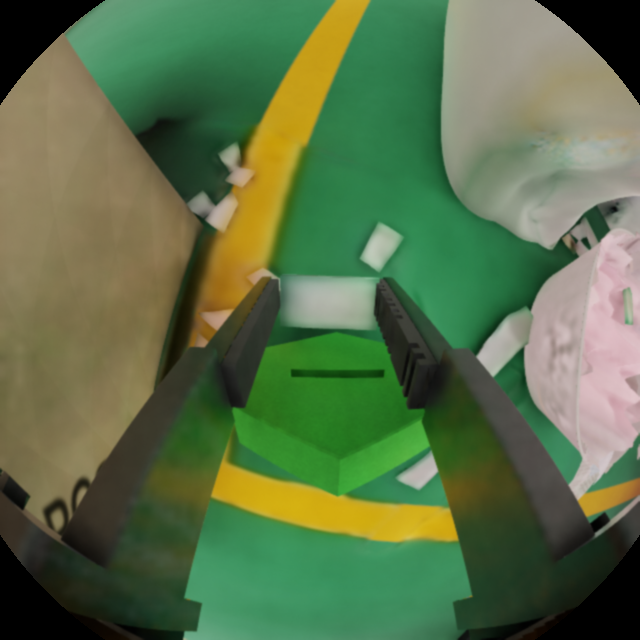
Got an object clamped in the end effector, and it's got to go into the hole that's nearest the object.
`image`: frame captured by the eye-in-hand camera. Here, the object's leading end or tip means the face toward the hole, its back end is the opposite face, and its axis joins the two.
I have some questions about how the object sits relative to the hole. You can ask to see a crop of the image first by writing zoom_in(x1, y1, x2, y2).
zoom_in(230, 230, 470, 470)
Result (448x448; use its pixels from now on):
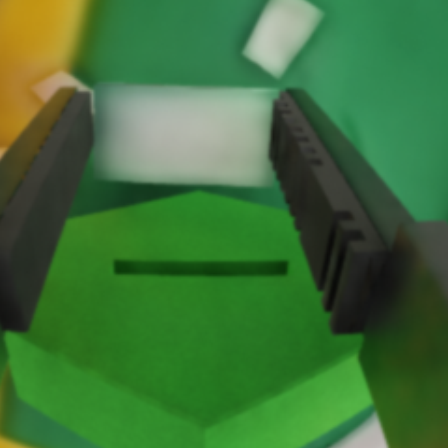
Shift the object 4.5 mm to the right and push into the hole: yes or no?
No. Twist the object 9.9° anticlockwise, as seen from its back end. Then make that move, and push it straight in.
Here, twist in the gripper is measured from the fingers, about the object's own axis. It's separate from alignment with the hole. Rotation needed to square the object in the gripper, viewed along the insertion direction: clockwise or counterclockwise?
Counterclockwise
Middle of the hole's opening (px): [201, 268]
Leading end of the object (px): [181, 183]
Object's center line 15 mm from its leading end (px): [181, 113]
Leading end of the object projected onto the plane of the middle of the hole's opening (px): [181, 268]
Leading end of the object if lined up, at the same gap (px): [203, 183]
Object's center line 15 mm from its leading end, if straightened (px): [181, 113]
